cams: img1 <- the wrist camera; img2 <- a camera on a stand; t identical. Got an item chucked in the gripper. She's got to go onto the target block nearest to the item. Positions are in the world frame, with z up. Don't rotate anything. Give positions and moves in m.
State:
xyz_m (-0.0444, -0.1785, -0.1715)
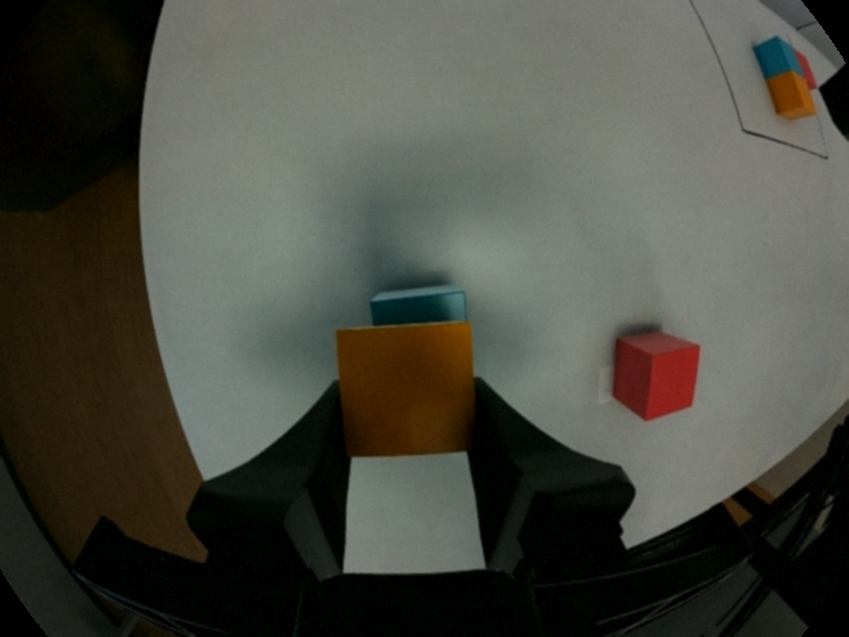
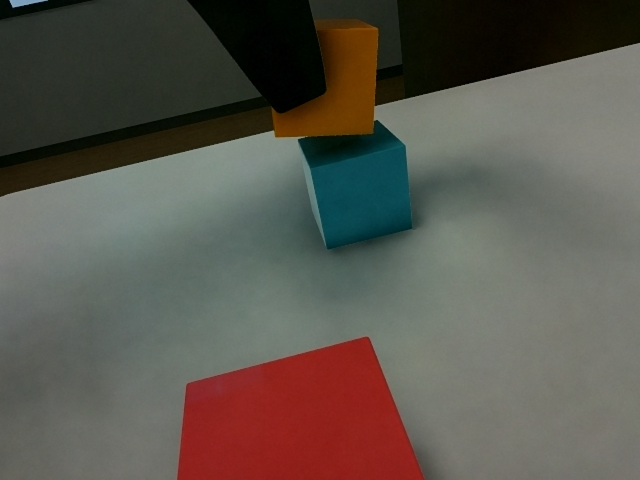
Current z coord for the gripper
-0.1715 m
